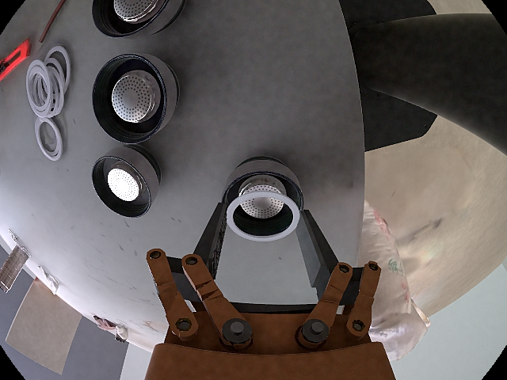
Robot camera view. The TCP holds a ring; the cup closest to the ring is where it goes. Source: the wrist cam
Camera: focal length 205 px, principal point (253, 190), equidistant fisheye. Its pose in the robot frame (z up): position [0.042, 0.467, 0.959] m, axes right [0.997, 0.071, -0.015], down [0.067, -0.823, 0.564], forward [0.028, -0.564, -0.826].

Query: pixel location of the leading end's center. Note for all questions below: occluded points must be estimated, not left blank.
(263, 218)
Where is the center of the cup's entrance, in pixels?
(262, 207)
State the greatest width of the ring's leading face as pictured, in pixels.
73 px
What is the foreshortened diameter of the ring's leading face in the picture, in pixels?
50 px
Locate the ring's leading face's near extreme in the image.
(262, 189)
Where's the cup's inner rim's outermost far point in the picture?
(263, 235)
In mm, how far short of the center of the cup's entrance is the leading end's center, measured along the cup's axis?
7.3 mm
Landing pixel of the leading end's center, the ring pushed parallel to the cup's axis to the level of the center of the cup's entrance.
(262, 212)
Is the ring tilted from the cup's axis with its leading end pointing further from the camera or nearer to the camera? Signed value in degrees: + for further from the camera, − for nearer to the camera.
-5.3
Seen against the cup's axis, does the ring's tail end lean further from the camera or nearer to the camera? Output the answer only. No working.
further
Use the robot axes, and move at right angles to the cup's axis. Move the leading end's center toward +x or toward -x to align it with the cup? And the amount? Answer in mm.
-x, 0.7 mm
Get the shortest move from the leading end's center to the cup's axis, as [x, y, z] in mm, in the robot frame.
[-0.7, 4.7, 0.0]
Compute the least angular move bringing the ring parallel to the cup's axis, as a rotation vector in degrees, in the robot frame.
[-5, 1, 0]
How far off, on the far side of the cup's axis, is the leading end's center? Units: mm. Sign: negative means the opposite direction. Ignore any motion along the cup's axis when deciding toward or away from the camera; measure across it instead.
+4.7
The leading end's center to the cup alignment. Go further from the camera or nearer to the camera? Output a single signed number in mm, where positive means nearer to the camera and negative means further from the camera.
+4.7
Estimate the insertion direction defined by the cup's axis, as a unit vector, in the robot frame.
[0.00, 0.00, -1.00]
